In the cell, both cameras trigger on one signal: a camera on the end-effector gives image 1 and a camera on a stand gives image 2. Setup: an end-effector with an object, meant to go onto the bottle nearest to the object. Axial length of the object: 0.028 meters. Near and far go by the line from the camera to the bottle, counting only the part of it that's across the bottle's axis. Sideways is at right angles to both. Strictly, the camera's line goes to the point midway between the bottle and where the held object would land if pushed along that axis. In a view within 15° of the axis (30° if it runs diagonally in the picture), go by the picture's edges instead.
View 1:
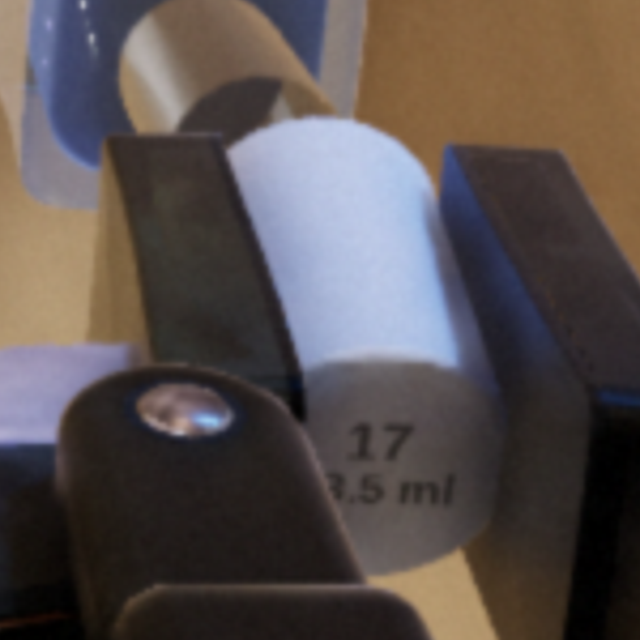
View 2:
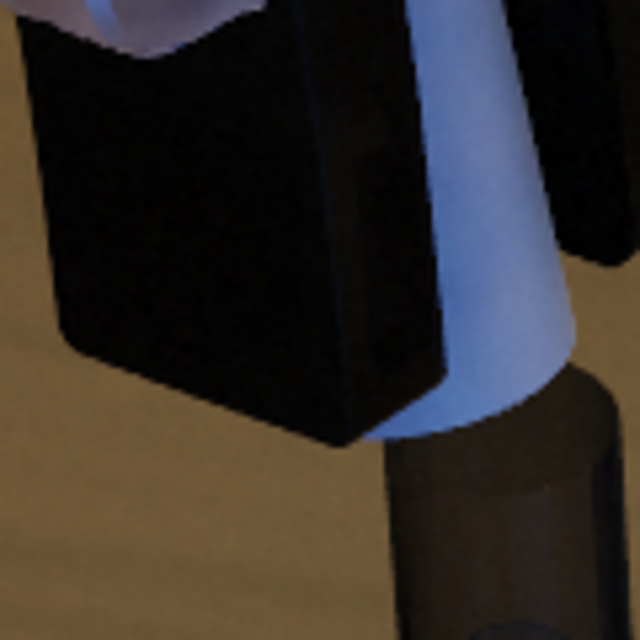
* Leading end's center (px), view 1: x=310, y=227
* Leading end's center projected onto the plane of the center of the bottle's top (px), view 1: x=297, y=206
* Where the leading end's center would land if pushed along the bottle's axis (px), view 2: x=427, y=429
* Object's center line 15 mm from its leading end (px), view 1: x=343, y=350
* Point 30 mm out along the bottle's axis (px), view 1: x=350, y=320
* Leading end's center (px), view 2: x=422, y=363
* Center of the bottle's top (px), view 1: x=258, y=166
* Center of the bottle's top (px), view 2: x=500, y=422
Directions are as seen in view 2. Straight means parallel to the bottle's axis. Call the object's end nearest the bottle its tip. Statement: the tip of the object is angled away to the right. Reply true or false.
true
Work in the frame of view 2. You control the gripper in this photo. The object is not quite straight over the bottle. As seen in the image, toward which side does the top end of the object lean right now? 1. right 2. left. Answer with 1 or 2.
2
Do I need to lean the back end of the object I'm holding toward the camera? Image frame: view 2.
Yes.
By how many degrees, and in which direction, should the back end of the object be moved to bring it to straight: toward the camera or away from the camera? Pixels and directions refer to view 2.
10.1°, toward the camera
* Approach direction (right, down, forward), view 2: [0.08, 0.78, 0.62]
